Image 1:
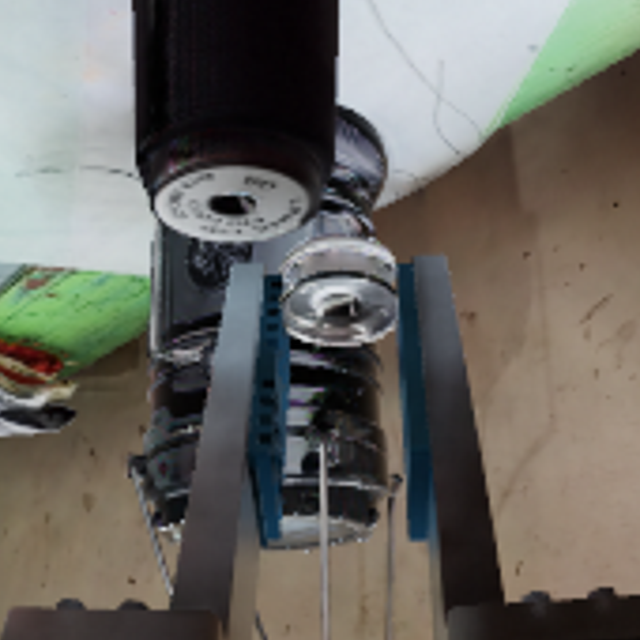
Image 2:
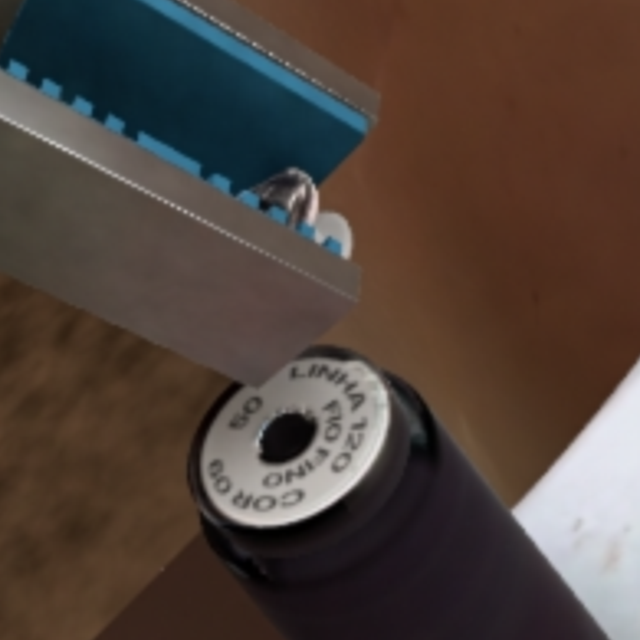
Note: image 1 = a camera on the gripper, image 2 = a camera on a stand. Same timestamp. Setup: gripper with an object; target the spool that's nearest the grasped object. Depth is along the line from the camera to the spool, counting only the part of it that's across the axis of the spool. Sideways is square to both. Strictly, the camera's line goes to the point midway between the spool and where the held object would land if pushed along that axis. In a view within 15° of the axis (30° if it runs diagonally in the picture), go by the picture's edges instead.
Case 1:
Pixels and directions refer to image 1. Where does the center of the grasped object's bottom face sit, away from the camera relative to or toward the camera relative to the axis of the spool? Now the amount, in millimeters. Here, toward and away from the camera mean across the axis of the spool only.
Away, 3.2 mm
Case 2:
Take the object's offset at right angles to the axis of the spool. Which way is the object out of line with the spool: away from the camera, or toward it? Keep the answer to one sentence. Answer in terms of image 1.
It is out of line away from the camera.
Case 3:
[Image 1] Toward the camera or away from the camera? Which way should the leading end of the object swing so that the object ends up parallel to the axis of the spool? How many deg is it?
Toward, 12 deg
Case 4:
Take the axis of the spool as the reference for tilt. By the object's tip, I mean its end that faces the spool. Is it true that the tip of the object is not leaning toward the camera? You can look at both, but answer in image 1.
Yes
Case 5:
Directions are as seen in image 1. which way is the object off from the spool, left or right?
right
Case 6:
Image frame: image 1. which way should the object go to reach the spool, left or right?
left
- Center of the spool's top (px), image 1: x=235, y=204
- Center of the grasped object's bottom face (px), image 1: x=338, y=269
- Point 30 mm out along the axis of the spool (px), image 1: x=234, y=358
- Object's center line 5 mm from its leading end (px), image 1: x=339, y=291
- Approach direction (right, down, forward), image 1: [0.00, -0.93, 0.36]
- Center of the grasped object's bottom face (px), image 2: x=292, y=275
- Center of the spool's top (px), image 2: x=284, y=434
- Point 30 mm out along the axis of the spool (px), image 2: x=173, y=297
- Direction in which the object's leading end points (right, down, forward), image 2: [0.68, 0.53, 0.51]
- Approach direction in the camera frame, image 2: [0.52, 0.57, 0.63]
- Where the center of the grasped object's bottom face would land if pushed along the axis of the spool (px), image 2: x=328, y=328
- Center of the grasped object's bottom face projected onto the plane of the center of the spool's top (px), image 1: x=336, y=211
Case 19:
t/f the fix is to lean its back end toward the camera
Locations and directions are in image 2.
true
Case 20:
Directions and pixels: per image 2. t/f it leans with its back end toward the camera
false
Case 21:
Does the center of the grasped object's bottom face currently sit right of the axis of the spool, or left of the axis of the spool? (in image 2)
Right
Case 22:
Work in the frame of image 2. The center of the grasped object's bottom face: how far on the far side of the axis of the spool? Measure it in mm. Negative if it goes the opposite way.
+12.6
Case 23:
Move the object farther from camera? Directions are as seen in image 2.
No
